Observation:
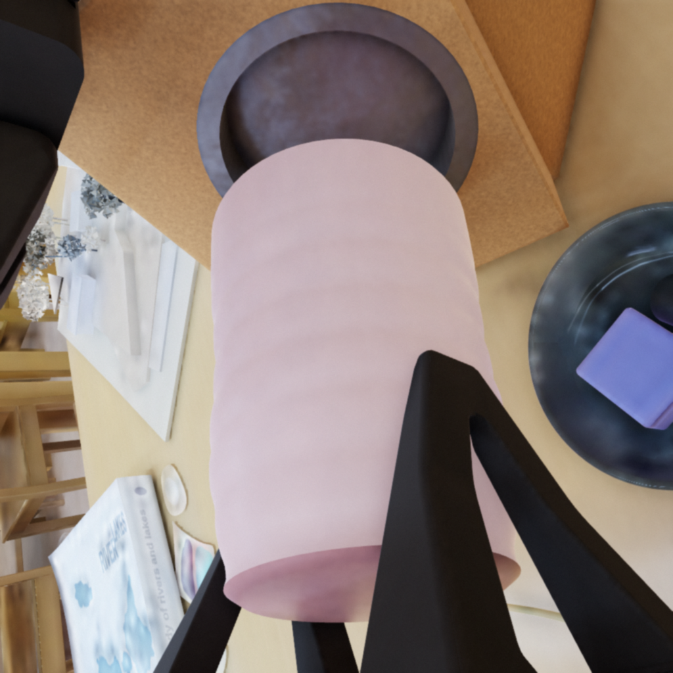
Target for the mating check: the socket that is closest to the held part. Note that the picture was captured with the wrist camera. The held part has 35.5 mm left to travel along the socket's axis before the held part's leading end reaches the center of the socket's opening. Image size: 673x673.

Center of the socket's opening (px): [337, 150]
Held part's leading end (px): [338, 244]
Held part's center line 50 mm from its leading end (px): [349, 381]
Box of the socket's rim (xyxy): [219, 31, 455, 236]
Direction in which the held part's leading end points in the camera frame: [-0.05, -0.81, 0.58]
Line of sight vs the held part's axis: 45 deg
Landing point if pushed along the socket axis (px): [339, 173]
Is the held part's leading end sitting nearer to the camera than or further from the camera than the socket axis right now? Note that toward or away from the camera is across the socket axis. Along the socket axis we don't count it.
Further
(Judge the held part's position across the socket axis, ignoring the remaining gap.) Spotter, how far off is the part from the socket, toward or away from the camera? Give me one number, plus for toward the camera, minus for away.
-9.5 mm
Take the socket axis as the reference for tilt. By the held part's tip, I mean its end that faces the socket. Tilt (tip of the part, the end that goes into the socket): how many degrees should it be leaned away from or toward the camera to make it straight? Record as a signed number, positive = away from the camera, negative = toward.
2°
